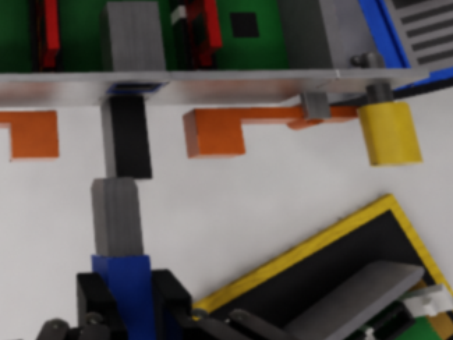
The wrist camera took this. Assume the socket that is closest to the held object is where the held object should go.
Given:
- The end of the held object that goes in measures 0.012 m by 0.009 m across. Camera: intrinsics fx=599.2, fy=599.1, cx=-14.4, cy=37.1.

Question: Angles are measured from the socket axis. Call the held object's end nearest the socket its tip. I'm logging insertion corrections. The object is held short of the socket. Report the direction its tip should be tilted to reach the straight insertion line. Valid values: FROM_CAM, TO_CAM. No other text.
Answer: FROM_CAM

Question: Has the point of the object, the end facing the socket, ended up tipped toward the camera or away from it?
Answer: Toward the camera

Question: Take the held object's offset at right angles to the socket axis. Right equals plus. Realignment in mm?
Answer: 9.6 mm
